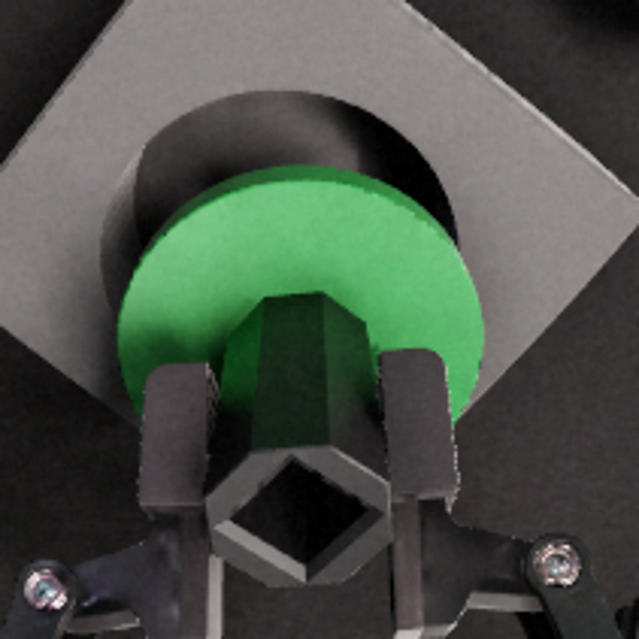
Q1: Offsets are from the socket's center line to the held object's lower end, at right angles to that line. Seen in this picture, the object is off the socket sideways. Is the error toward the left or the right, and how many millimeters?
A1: Toward the right, 4 mm
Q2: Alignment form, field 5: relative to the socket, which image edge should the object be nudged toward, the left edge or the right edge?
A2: Left edge
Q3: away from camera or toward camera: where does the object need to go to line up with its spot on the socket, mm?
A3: toward camera, 9 mm
